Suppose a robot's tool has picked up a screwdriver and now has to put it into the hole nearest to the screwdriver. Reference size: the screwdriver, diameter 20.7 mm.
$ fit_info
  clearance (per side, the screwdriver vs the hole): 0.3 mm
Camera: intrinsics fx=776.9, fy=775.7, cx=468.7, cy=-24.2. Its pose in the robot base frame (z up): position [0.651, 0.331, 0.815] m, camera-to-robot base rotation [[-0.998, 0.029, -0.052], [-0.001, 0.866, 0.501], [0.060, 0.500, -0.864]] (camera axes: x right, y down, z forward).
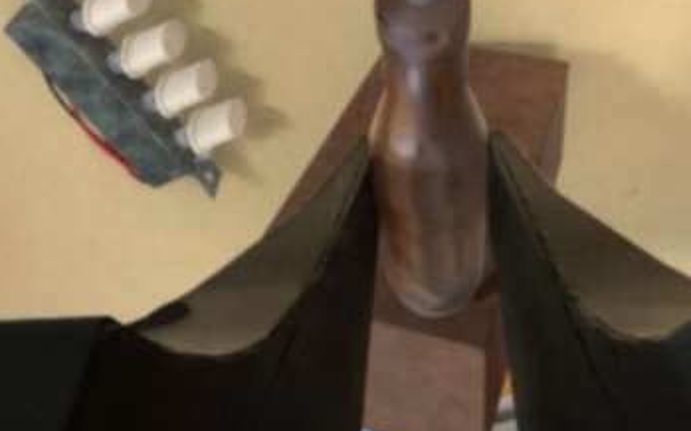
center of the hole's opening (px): x=443, y=247
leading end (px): x=435, y=279
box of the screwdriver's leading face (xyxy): [393, 240, 477, 320]
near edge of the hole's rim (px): x=445, y=286
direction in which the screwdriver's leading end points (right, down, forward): [-0.01, 0.75, 0.66]
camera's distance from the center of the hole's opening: 19.4 cm
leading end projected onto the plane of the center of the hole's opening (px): x=436, y=293
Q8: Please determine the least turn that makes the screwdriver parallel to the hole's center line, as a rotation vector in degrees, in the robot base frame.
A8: [11, 0, 0]
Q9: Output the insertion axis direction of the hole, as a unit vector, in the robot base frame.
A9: [0.00, 1.00, 0.00]
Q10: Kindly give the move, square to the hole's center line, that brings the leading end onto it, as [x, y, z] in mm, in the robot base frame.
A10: [-2.1, 0.0, -12.7]
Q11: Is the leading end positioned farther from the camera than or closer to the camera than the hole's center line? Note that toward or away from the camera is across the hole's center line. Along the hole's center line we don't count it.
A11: closer
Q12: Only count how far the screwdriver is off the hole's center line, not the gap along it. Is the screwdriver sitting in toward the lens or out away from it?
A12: in
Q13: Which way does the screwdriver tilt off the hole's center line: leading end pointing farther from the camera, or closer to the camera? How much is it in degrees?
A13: farther, 11 degrees
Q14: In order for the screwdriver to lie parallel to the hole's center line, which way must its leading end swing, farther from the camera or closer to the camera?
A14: closer
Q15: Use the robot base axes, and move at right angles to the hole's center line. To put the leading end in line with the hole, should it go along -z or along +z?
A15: -z
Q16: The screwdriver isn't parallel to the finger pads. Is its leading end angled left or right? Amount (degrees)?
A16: 0 degrees
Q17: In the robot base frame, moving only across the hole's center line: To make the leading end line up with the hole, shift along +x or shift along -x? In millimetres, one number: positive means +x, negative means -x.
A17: -2.1
